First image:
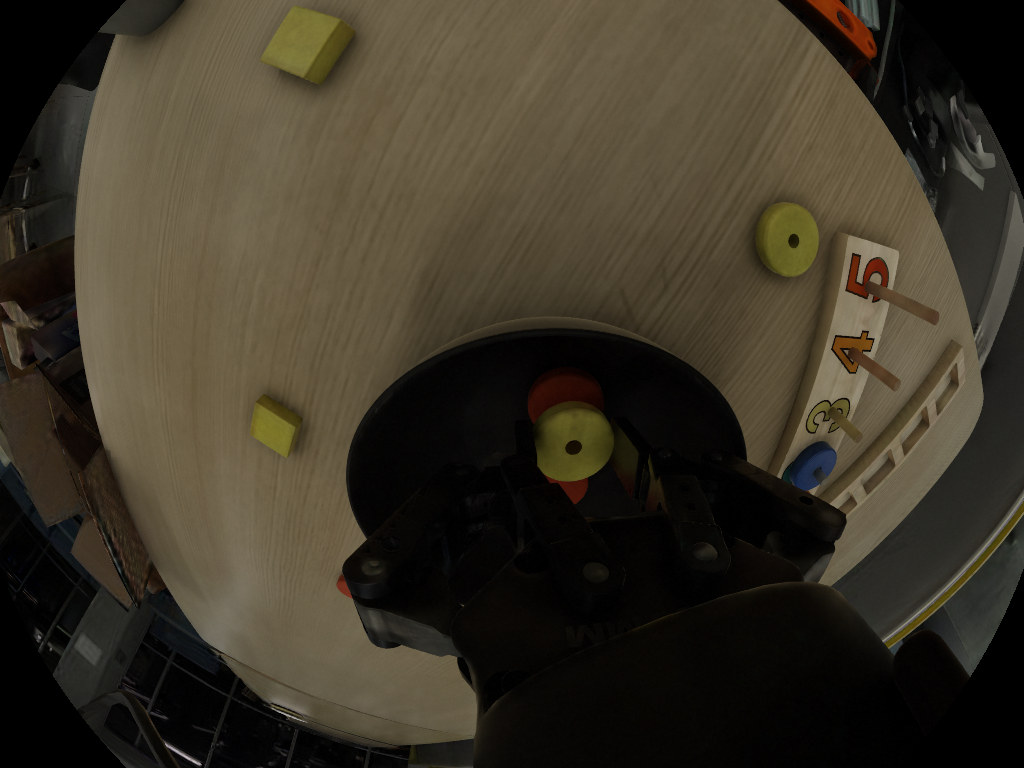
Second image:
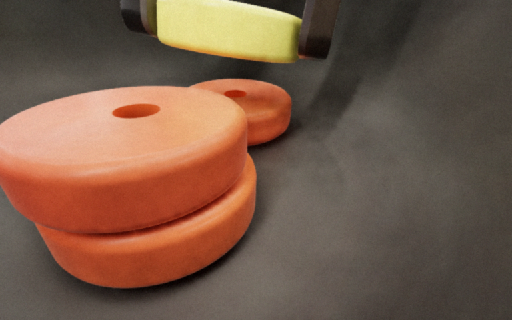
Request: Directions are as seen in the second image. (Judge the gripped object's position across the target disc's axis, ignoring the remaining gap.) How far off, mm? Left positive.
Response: 1.3 mm
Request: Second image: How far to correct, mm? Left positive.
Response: -1.3 mm
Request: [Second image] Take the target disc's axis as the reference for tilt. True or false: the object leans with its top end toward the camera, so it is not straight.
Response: False
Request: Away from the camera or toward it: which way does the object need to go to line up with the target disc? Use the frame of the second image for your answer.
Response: away
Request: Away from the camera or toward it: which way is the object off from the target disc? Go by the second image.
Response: toward
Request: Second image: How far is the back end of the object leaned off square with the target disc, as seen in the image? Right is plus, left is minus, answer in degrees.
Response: 7°
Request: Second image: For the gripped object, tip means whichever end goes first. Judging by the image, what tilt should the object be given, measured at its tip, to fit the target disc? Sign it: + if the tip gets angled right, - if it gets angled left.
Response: 7°
